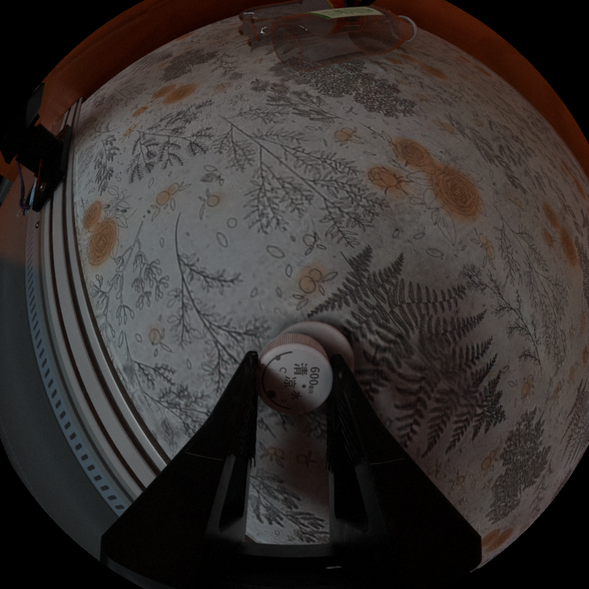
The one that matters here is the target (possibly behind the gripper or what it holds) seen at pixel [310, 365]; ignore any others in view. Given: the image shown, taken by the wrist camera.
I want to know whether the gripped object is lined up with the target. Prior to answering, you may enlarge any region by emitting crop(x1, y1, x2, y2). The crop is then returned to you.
crop(200, 270, 390, 460)
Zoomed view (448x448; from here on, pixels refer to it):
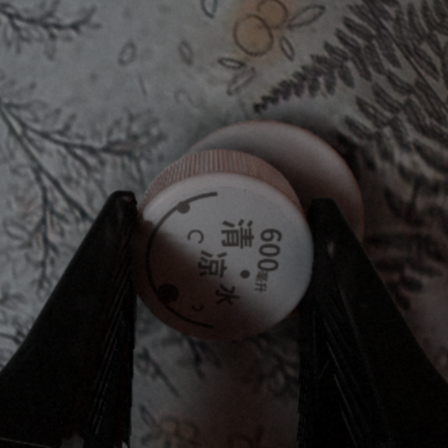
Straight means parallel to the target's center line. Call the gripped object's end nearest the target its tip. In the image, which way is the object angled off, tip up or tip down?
Tip up
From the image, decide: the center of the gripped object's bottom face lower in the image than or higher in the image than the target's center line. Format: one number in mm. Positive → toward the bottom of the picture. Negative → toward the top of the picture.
+0.3
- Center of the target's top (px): (261, 224)
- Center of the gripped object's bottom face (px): (220, 230)
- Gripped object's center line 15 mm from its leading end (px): (222, 263)
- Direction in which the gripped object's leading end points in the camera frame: [-0.02, -0.02, 1.00]
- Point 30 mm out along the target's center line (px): (263, 261)
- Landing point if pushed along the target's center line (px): (221, 226)
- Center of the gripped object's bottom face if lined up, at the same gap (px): (261, 228)
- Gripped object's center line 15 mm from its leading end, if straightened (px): (213, 246)
